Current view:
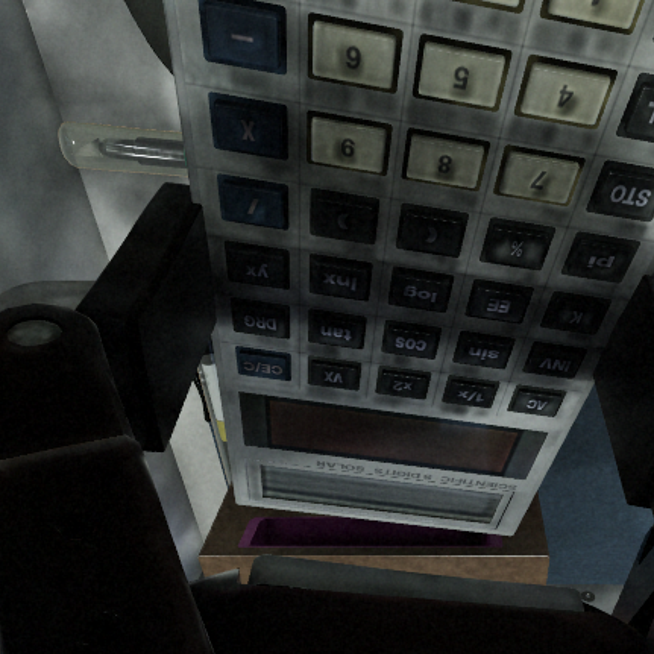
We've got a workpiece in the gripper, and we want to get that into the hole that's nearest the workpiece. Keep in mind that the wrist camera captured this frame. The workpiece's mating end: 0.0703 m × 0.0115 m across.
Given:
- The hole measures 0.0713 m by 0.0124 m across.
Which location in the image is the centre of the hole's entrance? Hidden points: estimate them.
(370, 531)

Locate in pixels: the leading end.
(378, 503)

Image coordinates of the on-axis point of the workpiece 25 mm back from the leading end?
(390, 441)

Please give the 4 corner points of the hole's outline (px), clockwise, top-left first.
(259, 518), (488, 517), (490, 545), (249, 545)

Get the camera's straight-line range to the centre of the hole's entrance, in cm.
18.7 cm

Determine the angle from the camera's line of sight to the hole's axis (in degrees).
48

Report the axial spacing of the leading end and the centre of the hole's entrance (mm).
23.7

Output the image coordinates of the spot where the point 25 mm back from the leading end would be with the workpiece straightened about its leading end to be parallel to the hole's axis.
(370, 420)

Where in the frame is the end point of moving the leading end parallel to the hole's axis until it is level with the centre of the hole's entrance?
(385, 568)

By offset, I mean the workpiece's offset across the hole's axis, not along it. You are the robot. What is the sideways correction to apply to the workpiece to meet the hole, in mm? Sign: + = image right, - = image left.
-3.1 mm

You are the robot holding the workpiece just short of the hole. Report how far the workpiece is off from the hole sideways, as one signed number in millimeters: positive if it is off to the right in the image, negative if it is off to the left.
+3.1 mm

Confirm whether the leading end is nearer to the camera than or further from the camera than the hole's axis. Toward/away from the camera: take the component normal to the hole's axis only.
Nearer

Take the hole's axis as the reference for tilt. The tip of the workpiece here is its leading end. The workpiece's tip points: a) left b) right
a

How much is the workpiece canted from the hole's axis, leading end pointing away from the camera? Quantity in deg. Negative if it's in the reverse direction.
+17

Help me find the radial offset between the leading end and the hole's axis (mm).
16.3
